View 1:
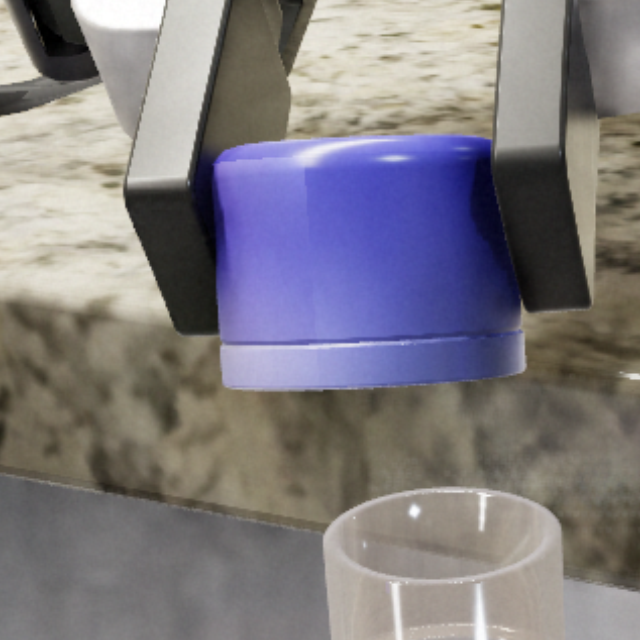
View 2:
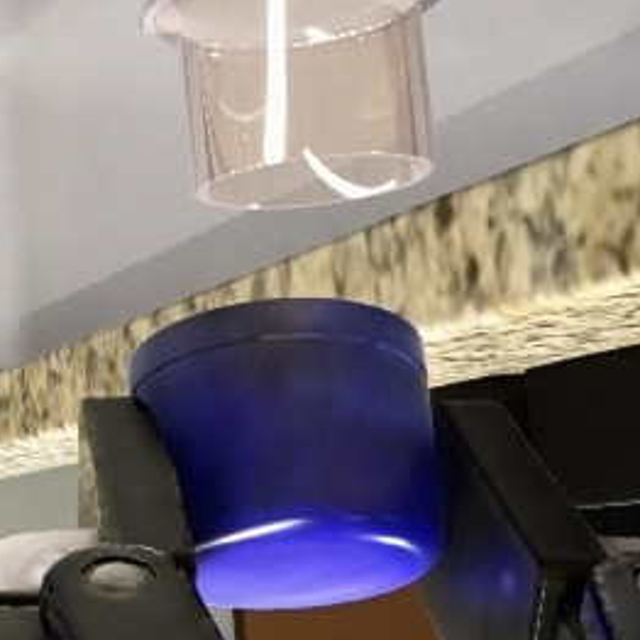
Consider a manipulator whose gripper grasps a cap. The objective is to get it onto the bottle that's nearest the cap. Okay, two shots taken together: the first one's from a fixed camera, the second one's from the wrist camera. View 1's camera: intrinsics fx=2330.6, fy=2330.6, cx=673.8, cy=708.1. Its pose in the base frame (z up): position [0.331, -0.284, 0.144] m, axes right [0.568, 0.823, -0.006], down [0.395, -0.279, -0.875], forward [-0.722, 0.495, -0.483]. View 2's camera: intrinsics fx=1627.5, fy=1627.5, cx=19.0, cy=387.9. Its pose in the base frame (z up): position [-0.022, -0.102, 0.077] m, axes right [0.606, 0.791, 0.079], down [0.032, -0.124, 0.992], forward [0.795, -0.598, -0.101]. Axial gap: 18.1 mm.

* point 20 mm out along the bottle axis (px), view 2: (332, 371)
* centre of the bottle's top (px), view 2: (314, 182)
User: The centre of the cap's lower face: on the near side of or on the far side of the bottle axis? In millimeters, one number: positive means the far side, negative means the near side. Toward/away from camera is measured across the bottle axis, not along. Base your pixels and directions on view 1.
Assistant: -0.7
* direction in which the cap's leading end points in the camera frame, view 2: [-0.02, -0.92, 0.39]
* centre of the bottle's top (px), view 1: (443, 534)
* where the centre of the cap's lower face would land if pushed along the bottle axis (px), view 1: (387, 540)
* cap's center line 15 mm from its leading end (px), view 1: (365, 228)
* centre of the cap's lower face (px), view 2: (273, 360)
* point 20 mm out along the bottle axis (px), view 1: (432, 356)
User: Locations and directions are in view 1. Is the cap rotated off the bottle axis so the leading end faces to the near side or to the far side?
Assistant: near side
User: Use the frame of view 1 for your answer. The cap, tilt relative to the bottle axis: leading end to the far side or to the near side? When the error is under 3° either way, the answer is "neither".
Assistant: near side
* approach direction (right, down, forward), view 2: [-0.08, -0.99, 0.10]
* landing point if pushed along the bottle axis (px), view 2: (257, 190)
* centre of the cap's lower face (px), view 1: (375, 378)
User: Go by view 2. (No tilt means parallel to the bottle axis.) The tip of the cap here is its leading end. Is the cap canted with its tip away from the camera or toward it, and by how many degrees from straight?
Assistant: Tip away from the camera, 17°
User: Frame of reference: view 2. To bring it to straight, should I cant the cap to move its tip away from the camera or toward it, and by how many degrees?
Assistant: Tip toward the camera, 17°
